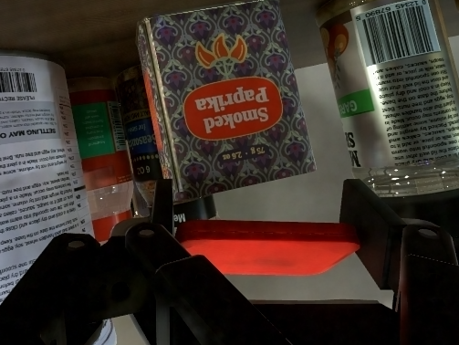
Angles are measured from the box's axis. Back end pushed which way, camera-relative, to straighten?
Away from the camera.

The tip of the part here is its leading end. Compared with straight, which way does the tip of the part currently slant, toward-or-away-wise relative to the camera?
Away from the camera

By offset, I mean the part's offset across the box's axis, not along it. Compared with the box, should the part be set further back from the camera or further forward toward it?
Further back

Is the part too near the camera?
Yes

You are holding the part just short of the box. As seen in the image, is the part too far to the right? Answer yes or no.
Yes

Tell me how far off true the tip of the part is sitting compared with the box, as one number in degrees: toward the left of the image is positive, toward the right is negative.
-6°

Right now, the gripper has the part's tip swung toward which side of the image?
Right
